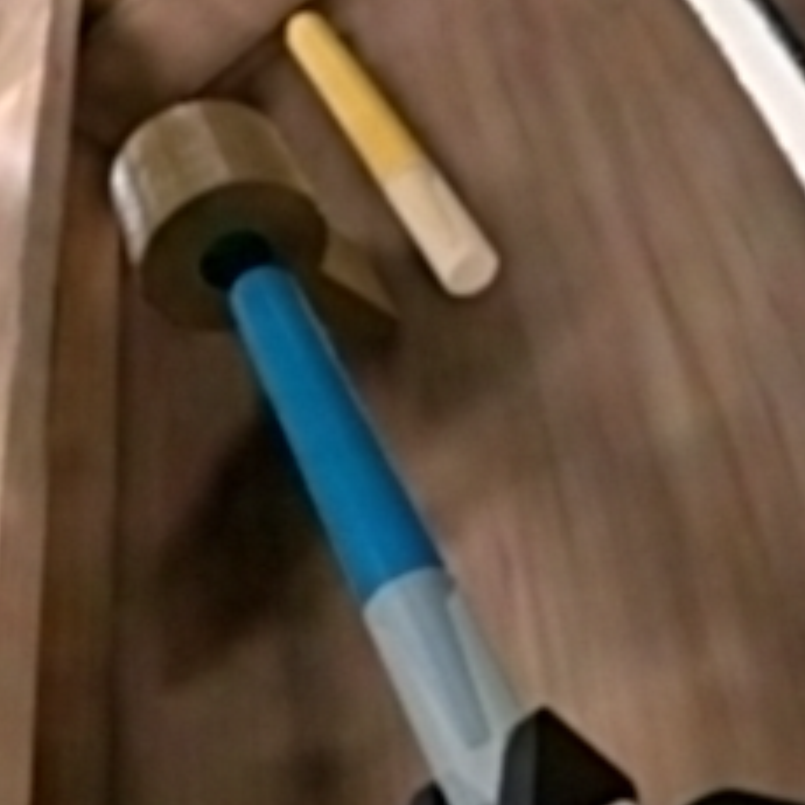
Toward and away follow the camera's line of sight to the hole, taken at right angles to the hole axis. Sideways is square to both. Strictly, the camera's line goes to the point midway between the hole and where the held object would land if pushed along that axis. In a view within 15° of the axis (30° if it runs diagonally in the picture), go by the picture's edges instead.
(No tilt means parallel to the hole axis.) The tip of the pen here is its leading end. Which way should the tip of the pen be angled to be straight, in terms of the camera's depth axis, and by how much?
Toward the camera, 7°
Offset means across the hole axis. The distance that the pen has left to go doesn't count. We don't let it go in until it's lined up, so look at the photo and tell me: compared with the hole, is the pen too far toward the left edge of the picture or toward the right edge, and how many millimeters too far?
Toward the right edge, 2.4 mm
